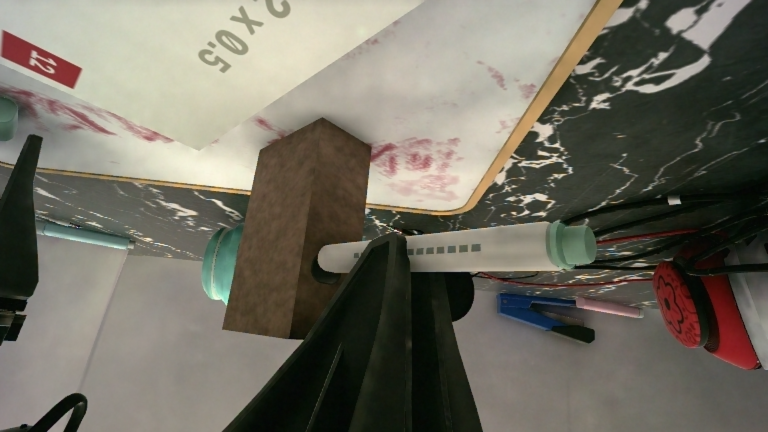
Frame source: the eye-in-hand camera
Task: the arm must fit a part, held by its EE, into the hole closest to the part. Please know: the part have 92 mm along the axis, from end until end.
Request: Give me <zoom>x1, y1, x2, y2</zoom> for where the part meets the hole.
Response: <zoom>270, 210, 370, 310</zoom>
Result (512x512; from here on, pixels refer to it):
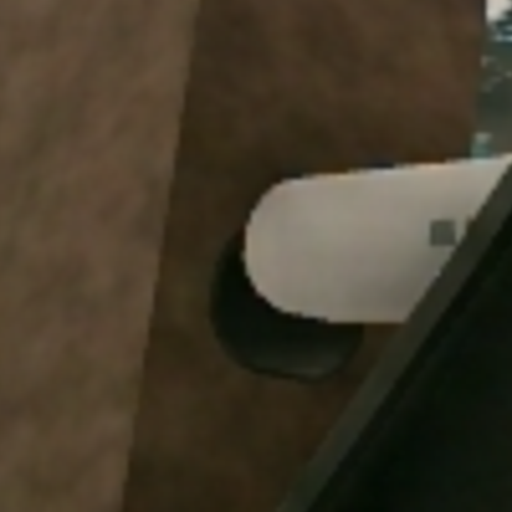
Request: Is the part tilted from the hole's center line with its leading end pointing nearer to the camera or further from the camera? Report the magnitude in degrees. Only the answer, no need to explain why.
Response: 5° further
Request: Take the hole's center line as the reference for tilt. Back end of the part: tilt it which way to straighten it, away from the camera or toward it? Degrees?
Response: Away from the camera, 5°
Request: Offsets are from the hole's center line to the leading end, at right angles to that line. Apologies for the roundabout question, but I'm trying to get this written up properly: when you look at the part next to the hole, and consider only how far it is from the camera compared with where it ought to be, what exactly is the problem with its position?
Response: It's too close to the camera
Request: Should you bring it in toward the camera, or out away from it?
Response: Out away from it
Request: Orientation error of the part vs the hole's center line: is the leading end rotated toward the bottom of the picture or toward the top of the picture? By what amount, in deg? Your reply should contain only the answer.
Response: 2° up
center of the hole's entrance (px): (291, 302)
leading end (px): (310, 251)
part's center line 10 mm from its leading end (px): (390, 246)
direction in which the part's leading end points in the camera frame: [-0.69, 0.12, 0.71]
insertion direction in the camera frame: [-0.74, 0.15, 0.65]
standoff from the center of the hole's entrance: 5.8 mm
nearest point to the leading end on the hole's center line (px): (339, 298)
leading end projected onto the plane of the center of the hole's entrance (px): (262, 256)
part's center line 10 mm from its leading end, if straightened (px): (398, 242)
